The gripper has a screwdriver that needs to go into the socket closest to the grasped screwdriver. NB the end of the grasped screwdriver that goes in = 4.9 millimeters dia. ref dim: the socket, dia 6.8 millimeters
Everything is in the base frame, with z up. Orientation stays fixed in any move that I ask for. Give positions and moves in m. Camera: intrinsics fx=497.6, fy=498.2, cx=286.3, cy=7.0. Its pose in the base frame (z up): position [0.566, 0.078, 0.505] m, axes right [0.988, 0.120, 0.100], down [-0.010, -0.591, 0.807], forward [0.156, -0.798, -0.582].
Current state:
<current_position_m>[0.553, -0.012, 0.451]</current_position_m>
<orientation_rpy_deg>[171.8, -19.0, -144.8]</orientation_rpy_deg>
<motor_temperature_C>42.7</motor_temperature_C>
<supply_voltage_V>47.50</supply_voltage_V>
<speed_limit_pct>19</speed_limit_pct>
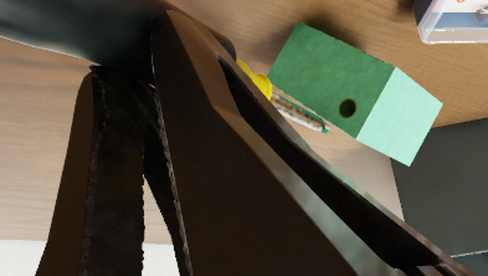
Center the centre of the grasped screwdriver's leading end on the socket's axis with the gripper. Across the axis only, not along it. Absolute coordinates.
[0.556, -0.009, 0.442]
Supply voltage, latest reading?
47.50 V
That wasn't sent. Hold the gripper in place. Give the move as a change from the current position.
[0.000, 0.000, 0.000]
